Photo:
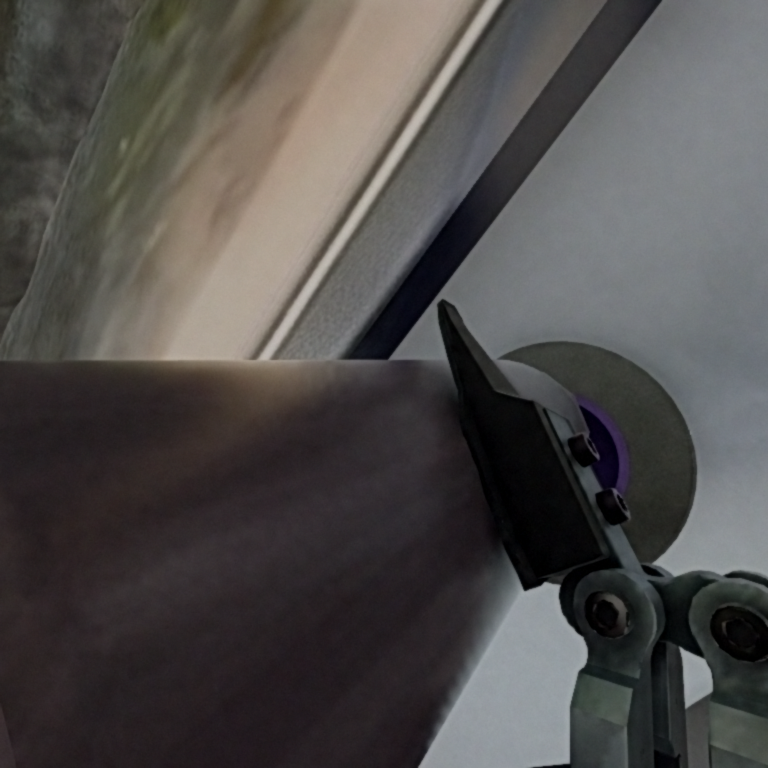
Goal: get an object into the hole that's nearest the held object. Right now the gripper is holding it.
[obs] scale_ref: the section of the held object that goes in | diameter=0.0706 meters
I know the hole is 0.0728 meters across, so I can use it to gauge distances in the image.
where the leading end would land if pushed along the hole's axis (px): [553, 434]
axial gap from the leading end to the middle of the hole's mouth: 67.8 mm

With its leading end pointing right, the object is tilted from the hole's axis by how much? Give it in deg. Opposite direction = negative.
-3

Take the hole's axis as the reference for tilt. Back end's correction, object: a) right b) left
b
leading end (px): [515, 434]

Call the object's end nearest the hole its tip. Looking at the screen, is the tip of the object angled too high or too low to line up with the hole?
Too high

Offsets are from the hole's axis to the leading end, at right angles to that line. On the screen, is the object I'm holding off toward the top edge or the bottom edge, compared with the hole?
top
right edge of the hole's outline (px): [619, 462]
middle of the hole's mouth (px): [550, 459]
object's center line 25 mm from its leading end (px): [499, 443]
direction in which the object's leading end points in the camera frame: [0.52, -0.05, 0.85]
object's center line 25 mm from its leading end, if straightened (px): [496, 434]
